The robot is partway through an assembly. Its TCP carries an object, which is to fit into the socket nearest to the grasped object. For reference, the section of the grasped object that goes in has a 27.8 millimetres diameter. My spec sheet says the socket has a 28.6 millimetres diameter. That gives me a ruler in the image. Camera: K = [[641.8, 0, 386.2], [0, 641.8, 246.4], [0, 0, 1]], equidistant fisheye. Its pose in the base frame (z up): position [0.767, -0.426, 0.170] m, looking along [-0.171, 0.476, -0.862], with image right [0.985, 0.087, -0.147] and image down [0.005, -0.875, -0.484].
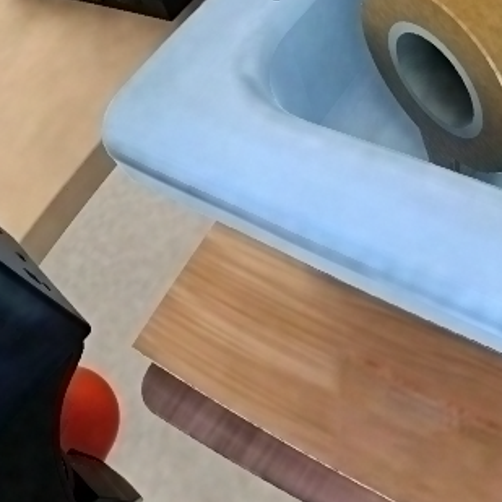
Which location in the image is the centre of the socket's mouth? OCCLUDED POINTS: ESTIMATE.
[433, 81]

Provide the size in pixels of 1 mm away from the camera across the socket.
1.7

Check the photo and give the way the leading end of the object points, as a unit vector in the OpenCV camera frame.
[0.58, -0.79, -0.18]

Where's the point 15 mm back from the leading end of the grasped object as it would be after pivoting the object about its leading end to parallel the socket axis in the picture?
[47, 416]

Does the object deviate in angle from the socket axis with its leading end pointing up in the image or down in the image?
up

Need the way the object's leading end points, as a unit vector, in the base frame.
[0.60, 0.66, 0.45]

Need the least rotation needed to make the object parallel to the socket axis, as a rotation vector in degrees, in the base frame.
[-19, 19, -2]

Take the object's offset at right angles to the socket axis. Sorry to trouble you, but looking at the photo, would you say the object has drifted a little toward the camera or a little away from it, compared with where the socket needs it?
away

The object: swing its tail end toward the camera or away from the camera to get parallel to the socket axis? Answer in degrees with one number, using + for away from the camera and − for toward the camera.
-21

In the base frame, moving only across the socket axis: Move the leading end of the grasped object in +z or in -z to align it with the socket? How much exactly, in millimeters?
+z, 12.2 mm

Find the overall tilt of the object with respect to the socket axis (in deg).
27 deg
